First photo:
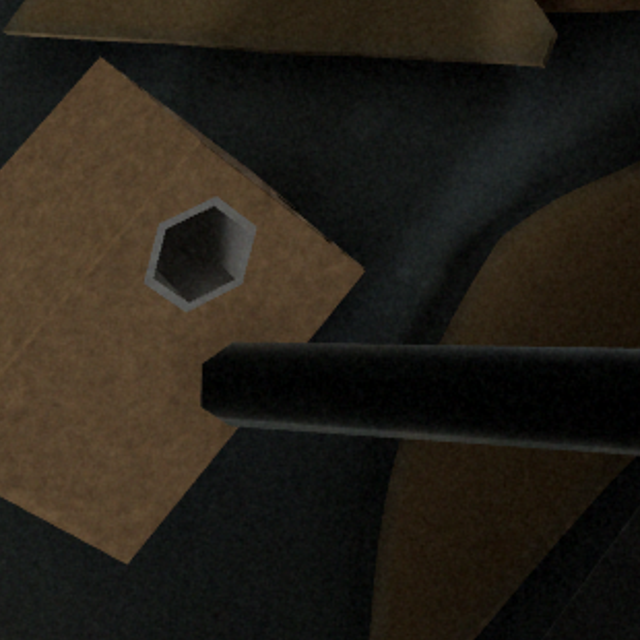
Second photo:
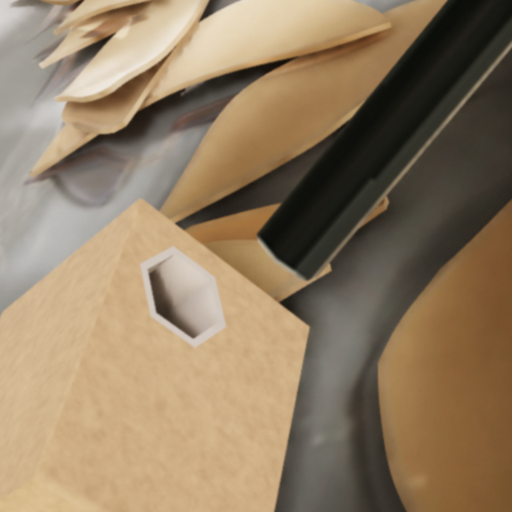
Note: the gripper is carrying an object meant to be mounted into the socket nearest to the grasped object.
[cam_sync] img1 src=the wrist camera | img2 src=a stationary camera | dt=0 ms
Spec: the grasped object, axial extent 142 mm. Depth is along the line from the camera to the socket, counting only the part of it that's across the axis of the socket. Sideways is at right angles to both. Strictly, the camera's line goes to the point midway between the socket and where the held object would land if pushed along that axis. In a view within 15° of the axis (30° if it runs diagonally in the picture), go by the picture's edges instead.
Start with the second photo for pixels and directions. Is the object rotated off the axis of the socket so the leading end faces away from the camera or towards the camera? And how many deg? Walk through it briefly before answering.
If it were straight, the object would be seen about 55° from end-on
It's seen about 75° from end-on
Its tail end leans 75 - 55 = 20° away from the camera, so its leading end points towards the camera
Answer: 20° towards
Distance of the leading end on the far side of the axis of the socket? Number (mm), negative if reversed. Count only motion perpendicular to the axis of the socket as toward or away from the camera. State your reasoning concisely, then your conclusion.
The second photo: leading end at (284, 259), socket at (184, 295)
The first photo: leading end at (228, 383), socket at (201, 254)
Let g be the gap along the axis, d the offset away from the second photo's camera, and s the offset downward in the second photo
s ≈ 3.4 mm
In the second photo it looks 11.6 mm out along the axis: 0.76 g + 0.65 d - 0.01 s = 11.6
In the first photo it looks 7.8 mm across the axis (down is positive): -0.94 d + 0.35 s = 7.8
Solving: g = 21.3 mm, d = -7.0 mm
Answer: -7.0
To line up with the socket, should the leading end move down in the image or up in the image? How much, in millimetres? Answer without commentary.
3.4 mm up
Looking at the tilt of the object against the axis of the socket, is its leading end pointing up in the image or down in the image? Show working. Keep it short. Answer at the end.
Leading end at (284, 259)
30 mm back along its center line: (457, 51)
If it were straight, that would be at (487, 118)
The difference has a component of 73.8 px up in the image
At about 9.74 px/mm, that's 73.8 / 9.74 = 7.6 mm
Its tail end leans asin(7.6 / 30) = 15° that way, so its leading end points down in the image
Answer: Down
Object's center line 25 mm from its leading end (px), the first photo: (375, 390)
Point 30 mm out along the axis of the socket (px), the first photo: (310, 360)
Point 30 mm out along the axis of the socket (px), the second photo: (346, 178)
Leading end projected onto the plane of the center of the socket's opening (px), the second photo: (169, 339)
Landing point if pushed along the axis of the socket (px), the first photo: (156, 306)
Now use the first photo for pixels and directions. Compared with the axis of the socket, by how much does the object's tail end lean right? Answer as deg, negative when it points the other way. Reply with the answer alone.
+23
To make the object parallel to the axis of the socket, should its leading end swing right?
Yes
